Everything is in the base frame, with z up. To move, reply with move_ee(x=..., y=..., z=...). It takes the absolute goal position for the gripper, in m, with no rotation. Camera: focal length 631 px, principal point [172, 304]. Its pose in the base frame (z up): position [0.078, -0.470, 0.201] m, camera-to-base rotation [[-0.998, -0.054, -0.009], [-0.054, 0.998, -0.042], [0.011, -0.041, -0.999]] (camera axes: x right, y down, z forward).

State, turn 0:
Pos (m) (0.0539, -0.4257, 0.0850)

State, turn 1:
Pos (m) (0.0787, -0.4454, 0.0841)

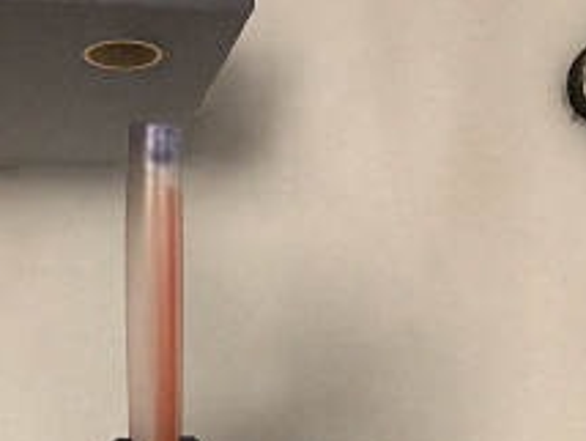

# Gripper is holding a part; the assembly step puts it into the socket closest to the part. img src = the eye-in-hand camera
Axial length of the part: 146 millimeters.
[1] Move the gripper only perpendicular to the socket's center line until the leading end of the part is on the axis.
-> move_ee(x=0.0837, y=-0.4450, z=0.0887)
